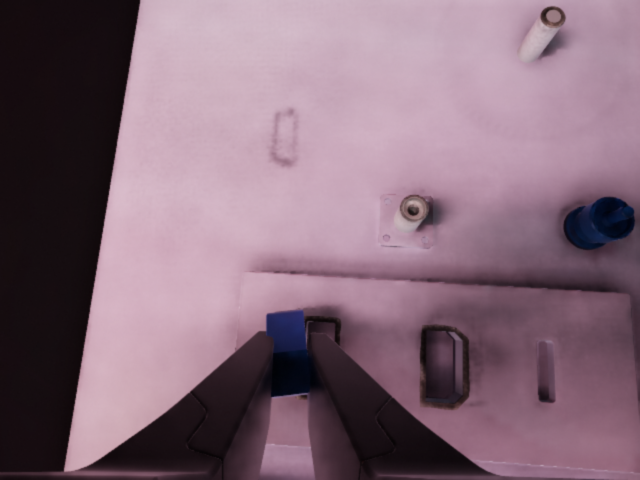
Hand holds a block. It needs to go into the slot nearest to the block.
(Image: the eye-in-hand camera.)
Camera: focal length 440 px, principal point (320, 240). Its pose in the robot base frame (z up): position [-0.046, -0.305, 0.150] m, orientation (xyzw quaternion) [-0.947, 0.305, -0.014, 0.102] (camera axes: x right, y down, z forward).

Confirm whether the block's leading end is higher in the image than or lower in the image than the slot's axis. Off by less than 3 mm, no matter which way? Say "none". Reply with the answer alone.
higher
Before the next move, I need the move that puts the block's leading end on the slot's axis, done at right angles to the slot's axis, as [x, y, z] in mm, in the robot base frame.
[4.0, -8.2, 0.0]
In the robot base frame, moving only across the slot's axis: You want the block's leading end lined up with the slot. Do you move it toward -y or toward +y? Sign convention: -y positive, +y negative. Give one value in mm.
8
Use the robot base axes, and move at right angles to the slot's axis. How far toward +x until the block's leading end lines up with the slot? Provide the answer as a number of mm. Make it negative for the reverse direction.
4
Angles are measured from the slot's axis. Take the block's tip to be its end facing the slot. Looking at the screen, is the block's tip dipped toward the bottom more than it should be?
No
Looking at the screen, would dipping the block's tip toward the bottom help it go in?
Yes
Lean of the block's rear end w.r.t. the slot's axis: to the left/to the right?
right
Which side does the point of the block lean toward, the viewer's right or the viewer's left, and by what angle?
The viewer's left, 6°
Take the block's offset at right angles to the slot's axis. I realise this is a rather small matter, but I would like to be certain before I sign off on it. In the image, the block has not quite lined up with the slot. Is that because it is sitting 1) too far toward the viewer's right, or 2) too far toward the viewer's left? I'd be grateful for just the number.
2
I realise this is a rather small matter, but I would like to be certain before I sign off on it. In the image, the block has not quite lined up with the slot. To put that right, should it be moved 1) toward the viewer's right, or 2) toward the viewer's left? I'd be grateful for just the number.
1
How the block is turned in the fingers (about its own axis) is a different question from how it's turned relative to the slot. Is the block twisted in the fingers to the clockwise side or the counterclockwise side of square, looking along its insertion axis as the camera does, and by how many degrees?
the counterclockwise side, 8 degrees
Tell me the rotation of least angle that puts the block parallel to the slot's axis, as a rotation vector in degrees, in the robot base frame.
[-14, 3, 0]
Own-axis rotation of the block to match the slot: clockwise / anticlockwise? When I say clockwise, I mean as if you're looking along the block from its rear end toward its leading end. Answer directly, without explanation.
clockwise
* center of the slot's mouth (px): (318, 357)
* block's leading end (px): (289, 343)
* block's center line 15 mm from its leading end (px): (288, 358)
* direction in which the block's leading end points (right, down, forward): [-0.07, -0.02, 1.00]
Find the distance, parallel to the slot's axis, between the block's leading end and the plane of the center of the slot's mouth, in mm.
Hard to tell from nearly end-on: about 0 to 12 mm. A side view would settle it.
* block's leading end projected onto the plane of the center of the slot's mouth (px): (291, 342)
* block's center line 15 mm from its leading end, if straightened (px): (282, 344)
